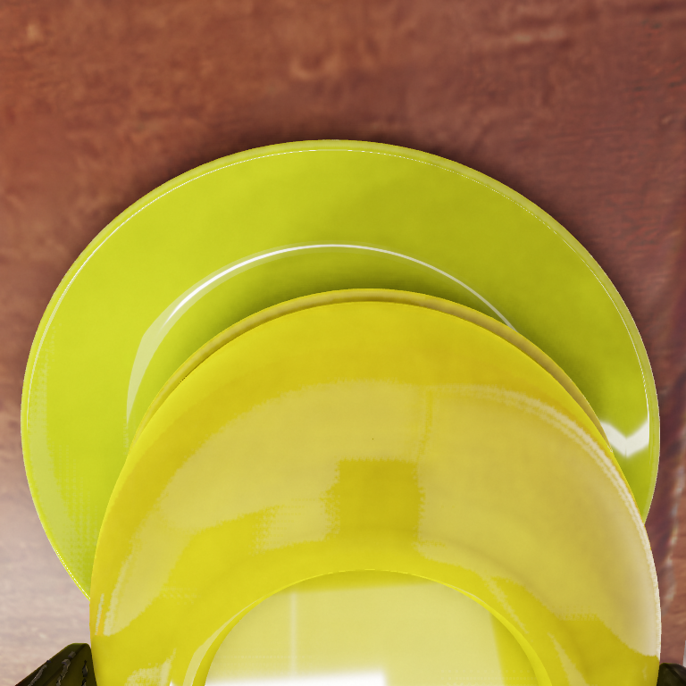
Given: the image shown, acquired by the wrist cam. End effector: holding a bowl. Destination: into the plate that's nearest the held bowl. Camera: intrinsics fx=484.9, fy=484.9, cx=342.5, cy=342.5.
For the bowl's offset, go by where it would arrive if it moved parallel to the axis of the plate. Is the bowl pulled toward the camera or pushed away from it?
pushed
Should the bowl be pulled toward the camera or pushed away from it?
pulled
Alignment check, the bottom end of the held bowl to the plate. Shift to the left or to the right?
left
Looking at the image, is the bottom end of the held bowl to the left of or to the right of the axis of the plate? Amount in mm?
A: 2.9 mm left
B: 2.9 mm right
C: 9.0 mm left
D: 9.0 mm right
D
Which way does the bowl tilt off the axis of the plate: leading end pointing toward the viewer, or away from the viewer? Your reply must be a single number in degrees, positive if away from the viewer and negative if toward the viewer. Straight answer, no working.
5
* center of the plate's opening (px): (332, 480)
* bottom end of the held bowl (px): (366, 535)
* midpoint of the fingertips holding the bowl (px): (367, 678)
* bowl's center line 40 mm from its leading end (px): (369, 684)
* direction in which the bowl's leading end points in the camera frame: [0.04, -0.18, 0.98]
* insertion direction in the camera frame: [0.04, -0.27, 0.96]
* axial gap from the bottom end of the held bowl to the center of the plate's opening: 7.7 mm
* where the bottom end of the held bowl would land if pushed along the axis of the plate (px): (366, 515)
